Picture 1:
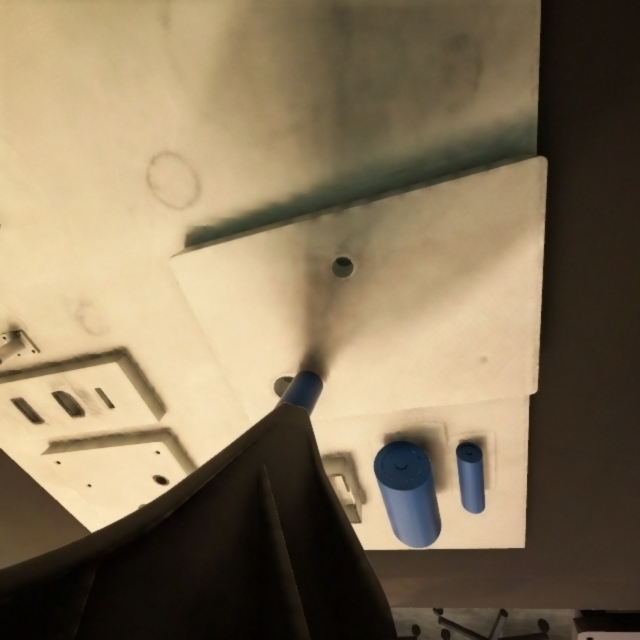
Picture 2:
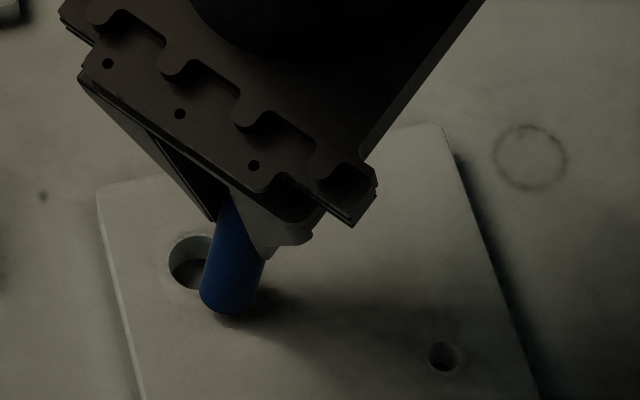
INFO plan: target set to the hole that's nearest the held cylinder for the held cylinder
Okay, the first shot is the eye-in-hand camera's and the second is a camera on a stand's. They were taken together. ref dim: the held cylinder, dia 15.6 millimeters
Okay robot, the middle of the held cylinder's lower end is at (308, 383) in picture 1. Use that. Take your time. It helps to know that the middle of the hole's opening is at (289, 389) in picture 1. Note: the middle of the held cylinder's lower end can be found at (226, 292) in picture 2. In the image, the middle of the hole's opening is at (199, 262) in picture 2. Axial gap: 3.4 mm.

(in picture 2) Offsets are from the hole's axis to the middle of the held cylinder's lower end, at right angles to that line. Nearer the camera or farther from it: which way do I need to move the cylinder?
Farther from it.

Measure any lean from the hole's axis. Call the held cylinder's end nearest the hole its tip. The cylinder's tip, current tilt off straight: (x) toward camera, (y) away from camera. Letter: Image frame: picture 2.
x

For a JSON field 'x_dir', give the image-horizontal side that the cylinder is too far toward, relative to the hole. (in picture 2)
right

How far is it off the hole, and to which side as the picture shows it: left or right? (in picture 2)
8.0 mm to the right

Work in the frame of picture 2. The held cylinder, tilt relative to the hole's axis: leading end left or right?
left

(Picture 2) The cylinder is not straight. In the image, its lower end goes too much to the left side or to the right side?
left

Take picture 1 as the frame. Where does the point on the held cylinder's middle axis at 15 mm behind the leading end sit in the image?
(299, 400)

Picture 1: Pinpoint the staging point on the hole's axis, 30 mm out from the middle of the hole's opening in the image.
(275, 434)

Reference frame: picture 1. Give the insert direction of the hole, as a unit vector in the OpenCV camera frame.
[0.12, -0.49, 0.87]

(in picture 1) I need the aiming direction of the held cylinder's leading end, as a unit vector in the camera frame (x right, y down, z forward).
[0.27, -0.35, 0.90]

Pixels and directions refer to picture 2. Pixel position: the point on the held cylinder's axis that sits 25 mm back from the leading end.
(242, 239)

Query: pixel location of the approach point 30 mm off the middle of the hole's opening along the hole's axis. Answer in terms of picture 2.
(201, 210)

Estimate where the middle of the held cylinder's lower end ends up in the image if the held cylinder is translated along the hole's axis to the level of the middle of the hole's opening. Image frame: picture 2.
(225, 298)

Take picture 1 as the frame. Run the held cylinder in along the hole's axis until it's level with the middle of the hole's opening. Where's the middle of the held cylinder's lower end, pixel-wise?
(309, 379)

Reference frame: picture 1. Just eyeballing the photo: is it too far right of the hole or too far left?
It's too far right.

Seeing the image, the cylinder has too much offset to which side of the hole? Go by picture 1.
The right
